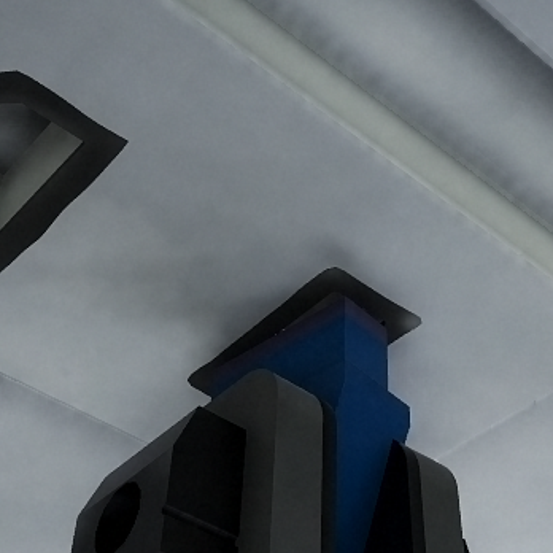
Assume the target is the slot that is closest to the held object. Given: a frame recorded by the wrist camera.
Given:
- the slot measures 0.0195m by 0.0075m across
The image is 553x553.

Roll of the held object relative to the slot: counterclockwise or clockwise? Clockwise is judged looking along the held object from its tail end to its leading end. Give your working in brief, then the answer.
Across its leading end, its midline runs from (235, 384) to (367, 312)
Matched to the slot, that would run from (242, 388) to (359, 307)
So it's rolled about 7° clockwise
So: clockwise
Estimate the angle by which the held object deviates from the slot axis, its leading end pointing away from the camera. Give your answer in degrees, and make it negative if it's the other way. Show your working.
Leading end at (298, 349)
10 mm back along its center line: (294, 429)
If it were straight, that would be at (296, 427)
The difference has a component of 1.3 px away from the camera
At about 6.09 px/mm, that's 1.3 / 6.09 = 0.2 mm
Its tail end leans asin(0.2 / 10) = 1° that way, so its leading end points towards the camera
So: -1
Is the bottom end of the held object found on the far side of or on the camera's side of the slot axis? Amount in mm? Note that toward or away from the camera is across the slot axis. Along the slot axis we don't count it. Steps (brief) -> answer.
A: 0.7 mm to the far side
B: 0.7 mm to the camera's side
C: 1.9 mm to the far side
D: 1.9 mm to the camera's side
Leading end at (298, 349), slot at (298, 352)
Gap along the axis ≈ 1.2 mm
Pushed straight in, it lands at (298, 341)
Its miss has a component of 11.8 px towards the camera
Scale that way ≈ 6.21 px/mm
Offset = 11.8 / 6.21 = 1.9 mm
So: D
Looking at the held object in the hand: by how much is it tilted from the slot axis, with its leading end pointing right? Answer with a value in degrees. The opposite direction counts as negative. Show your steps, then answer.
Leading end at (298, 349)
10 mm back along its center line: (294, 429)
If it were straight, that would be at (296, 427)
The difference has a component of 1.7 px left
At about 10.24 px/mm, that's 1.7 / 10.24 = 0.2 mm
Its tail end leans asin(0.2 / 10) = 1° that way, so its leading end points right
So: 1
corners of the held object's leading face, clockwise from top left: (213, 369), (345, 295), (387, 329), (256, 398)
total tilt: 2°
